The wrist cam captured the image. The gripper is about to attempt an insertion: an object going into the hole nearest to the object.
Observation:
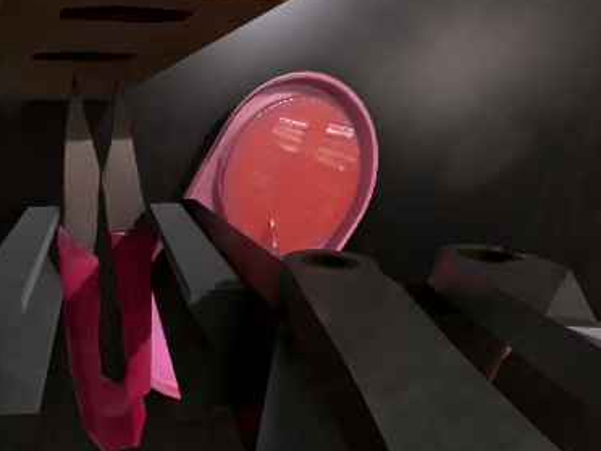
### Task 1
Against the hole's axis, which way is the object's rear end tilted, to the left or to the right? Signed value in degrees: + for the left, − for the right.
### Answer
0

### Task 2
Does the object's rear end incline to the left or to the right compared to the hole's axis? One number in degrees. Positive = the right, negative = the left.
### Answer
0

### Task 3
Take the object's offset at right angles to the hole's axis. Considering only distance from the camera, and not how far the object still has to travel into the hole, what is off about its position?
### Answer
It is too far from the camera

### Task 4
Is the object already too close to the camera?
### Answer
No

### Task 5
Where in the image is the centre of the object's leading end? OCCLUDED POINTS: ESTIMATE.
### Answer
(94, 75)

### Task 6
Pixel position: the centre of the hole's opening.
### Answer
(85, 56)

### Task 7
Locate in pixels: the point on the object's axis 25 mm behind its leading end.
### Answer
(102, 197)

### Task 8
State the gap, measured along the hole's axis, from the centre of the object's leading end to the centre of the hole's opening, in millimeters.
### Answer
3.0

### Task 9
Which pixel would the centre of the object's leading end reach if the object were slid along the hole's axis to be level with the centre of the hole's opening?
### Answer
(93, 58)

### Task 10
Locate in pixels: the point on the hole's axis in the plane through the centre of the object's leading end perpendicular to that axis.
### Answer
(86, 73)

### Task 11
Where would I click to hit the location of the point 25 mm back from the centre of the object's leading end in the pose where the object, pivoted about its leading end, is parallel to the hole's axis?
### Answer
(103, 197)
